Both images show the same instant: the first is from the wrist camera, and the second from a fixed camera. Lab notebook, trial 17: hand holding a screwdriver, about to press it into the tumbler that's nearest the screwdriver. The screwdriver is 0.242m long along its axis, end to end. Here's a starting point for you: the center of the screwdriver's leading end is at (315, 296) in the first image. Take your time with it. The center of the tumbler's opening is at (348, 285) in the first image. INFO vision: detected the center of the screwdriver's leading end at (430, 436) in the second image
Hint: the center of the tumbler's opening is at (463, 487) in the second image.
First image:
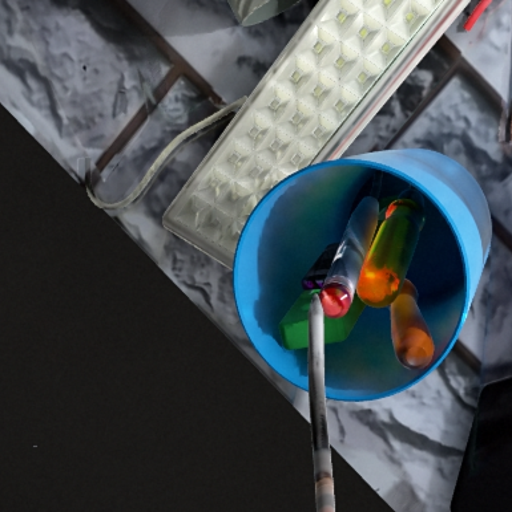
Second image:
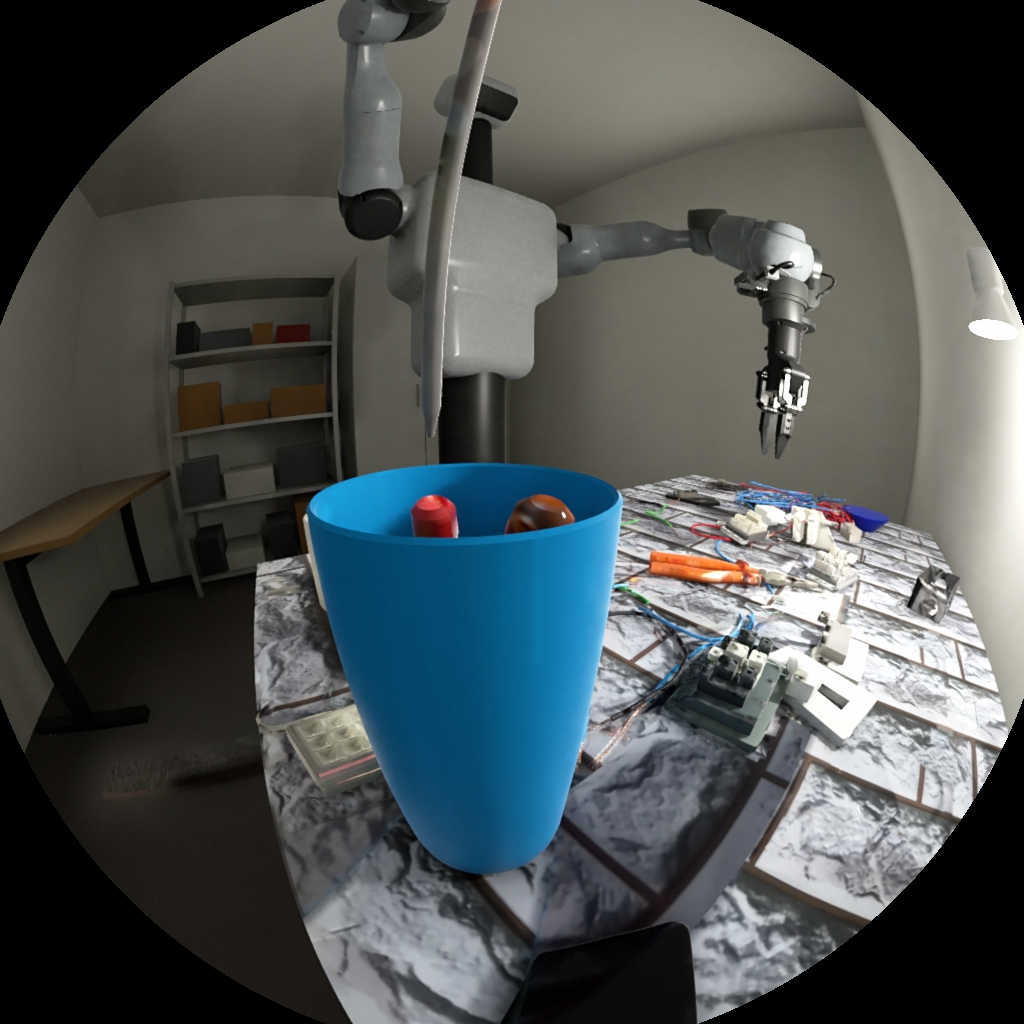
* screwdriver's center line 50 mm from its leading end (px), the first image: (326, 380)
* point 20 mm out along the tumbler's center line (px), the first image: (336, 294)
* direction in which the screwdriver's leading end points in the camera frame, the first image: [-0.08, -0.65, 0.75]
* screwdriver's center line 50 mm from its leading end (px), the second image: (458, 241)
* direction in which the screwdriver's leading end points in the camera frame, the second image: [-0.21, 0.75, 0.63]
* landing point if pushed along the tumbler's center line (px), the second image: (431, 487)
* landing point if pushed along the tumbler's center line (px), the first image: (324, 289)
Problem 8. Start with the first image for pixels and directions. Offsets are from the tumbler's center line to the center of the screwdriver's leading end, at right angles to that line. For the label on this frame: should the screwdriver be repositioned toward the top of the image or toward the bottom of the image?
Top
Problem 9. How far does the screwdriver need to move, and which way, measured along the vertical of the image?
2 mm toward the top
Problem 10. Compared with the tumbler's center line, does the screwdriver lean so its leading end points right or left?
left
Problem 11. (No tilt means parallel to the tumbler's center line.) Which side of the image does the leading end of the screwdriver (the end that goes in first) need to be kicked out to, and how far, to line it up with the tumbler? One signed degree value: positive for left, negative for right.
-16°
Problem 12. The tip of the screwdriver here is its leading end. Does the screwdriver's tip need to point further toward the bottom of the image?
Yes
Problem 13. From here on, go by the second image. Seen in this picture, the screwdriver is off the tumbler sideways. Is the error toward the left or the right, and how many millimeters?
Toward the left, 9 mm
